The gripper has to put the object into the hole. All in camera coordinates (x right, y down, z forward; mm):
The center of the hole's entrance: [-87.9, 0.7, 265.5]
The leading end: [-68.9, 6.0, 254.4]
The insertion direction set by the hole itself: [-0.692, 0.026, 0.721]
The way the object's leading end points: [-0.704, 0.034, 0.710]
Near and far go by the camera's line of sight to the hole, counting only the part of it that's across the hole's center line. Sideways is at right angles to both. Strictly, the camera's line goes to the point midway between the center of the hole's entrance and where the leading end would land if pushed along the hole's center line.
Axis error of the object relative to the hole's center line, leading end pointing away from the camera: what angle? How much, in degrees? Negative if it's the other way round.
-0.9
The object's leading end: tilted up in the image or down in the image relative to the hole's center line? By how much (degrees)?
Down, 0.5°
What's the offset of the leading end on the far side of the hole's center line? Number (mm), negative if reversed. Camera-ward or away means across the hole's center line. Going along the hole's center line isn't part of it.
5.9
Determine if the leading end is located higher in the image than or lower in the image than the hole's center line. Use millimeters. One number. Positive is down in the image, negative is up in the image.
6.0
